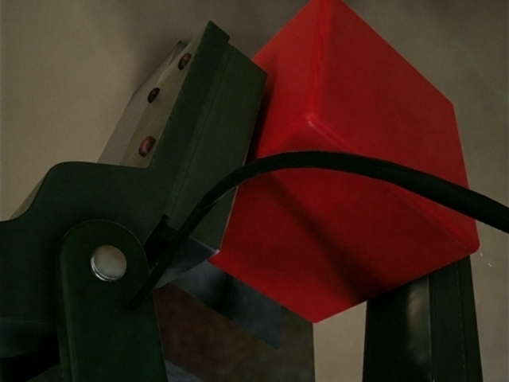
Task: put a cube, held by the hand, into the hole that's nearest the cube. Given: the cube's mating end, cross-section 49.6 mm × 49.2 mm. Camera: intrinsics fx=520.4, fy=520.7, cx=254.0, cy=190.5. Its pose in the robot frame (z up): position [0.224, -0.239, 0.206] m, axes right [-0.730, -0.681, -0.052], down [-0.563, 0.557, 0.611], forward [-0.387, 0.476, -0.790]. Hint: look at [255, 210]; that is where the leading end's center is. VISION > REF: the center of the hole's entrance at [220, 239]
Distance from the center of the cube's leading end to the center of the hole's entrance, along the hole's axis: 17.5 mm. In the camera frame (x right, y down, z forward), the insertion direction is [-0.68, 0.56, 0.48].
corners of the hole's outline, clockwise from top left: [168, 141], [282, 228], [280, 351], [129, 256]
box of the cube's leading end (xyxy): [156, 105, 324, 327]
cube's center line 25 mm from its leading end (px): [318, 165]
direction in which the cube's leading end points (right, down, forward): [-0.62, 0.47, 0.62]
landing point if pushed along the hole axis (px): [214, 242]

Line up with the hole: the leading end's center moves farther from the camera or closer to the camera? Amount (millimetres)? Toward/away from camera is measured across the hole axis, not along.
3.5 mm farther

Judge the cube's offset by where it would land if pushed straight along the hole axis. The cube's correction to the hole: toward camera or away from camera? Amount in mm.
Away from camera, 3.5 mm.

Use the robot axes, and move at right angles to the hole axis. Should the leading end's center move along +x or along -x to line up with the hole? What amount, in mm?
2.0 mm -x

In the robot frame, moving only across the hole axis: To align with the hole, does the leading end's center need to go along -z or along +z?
-z

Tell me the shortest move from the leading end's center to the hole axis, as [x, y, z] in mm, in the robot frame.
[-2.0, 0.0, -2.9]

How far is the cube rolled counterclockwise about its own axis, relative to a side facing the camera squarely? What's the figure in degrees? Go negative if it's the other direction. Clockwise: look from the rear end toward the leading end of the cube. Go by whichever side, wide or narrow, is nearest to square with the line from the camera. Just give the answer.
31

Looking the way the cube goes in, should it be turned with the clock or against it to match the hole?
With it

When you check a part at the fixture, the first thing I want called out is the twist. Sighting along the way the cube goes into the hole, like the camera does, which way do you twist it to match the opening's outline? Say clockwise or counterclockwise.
clockwise

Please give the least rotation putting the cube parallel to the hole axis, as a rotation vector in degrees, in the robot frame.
[10, 0, -3]

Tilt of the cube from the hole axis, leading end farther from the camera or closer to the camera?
farther

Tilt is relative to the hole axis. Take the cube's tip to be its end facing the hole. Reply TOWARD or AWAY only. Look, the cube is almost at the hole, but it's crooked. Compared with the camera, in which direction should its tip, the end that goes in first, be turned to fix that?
TOWARD
